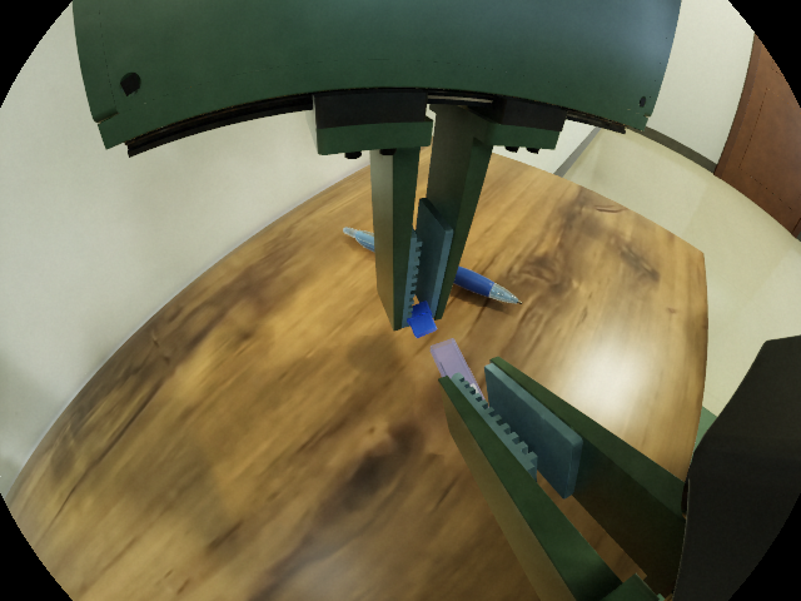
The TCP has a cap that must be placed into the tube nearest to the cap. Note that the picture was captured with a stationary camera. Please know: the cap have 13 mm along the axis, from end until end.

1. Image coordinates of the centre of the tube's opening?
(441, 344)
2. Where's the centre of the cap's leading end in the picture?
(426, 333)
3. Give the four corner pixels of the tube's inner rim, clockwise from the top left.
(431, 345), (452, 338), (451, 343), (431, 350)
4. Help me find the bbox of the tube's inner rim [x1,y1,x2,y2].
[431, 338, 452, 350]
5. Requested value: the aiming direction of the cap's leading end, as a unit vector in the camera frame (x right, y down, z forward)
[0.32, 0.78, -0.53]
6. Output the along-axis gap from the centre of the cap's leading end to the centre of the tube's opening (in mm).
3.3 mm
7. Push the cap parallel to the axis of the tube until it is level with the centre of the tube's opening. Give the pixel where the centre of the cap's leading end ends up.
(429, 339)
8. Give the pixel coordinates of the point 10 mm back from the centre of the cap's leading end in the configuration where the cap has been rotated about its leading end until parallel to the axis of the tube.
(417, 314)
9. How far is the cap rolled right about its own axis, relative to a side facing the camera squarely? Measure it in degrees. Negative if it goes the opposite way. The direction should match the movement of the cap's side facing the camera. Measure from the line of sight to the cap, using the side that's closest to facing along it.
-1
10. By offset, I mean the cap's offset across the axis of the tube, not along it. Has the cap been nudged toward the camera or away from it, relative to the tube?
Toward it
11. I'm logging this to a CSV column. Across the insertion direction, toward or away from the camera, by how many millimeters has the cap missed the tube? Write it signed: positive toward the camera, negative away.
8.5
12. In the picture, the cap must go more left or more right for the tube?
More right
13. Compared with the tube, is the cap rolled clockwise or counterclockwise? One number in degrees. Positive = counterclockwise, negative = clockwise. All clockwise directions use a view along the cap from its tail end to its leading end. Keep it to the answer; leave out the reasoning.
-13
